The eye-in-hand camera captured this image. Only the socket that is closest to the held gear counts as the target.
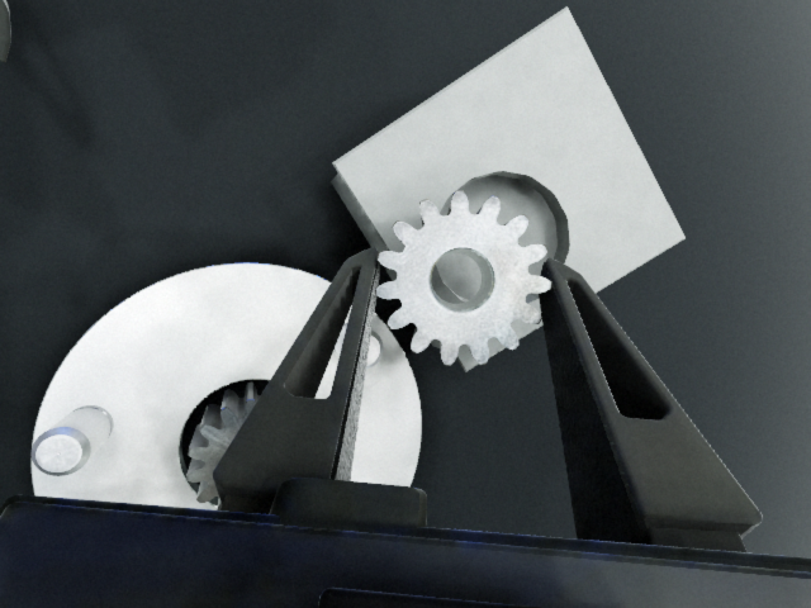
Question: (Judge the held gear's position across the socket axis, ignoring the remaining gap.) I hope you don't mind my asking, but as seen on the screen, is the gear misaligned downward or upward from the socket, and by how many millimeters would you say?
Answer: Downward, 9.7 mm
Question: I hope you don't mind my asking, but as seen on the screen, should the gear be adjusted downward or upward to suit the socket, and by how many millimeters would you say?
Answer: Upward, 9.7 mm
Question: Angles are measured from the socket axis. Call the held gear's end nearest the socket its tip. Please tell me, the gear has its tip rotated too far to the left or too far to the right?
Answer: Too far to the right.
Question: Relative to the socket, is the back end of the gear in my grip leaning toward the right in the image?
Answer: No
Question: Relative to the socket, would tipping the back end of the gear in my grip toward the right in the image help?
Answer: Yes
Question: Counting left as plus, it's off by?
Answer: 16.9 mm
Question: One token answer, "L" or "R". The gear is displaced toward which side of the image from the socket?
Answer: L
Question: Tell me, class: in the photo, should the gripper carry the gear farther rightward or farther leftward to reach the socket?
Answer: It should carry it farther rightward.
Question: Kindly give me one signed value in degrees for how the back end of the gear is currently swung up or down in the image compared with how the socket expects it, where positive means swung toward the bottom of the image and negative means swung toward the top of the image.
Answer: -6°
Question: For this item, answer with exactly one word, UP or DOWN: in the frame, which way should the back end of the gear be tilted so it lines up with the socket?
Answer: DOWN
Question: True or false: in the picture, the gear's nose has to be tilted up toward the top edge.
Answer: True
